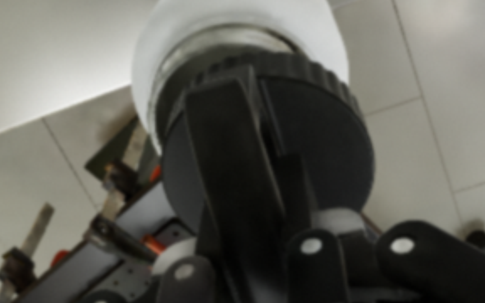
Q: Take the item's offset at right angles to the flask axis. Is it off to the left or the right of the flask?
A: right

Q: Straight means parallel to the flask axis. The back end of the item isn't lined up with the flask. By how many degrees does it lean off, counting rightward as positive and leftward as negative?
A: -2°

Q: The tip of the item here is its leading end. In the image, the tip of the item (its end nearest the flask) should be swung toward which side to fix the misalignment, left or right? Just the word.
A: left

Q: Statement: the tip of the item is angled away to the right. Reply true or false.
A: true

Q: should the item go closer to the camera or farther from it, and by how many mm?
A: closer to the camera, 4.7 mm

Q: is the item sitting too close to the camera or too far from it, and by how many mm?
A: too far from the camera, 4.7 mm
